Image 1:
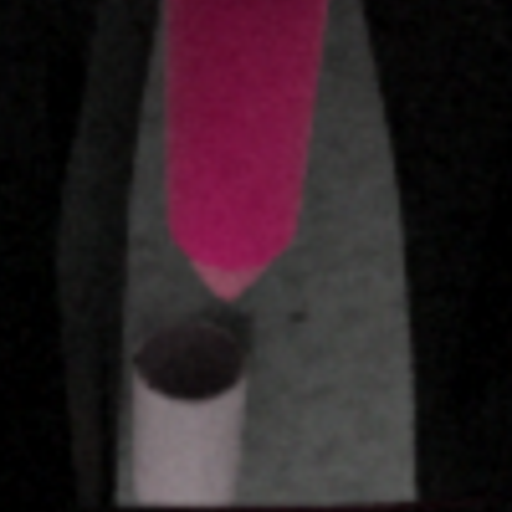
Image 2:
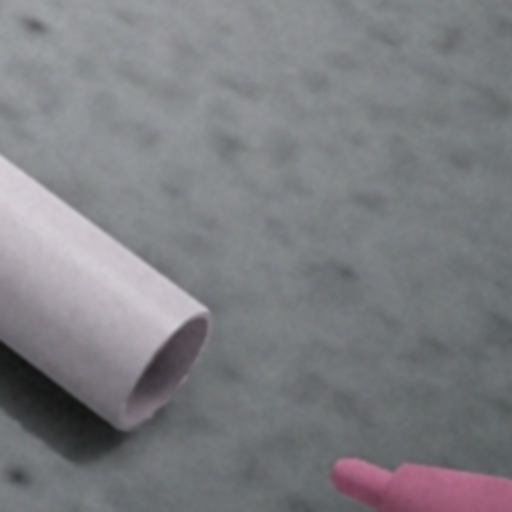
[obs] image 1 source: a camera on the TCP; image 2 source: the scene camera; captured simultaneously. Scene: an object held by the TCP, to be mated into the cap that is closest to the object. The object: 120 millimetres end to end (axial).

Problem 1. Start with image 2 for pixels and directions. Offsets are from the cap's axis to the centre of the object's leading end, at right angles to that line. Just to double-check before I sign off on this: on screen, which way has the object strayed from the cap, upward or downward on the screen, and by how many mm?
Upward, 2 mm

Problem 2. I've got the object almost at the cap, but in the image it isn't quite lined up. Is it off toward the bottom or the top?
top

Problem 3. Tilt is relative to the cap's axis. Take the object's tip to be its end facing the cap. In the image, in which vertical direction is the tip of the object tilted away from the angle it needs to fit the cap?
Down

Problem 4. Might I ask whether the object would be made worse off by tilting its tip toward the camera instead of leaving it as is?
No

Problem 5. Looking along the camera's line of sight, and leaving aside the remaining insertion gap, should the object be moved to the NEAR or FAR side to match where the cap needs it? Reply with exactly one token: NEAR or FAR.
FAR

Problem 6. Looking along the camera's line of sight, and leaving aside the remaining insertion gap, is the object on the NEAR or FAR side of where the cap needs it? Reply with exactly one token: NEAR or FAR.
NEAR

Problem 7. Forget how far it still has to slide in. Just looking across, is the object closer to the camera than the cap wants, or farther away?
closer
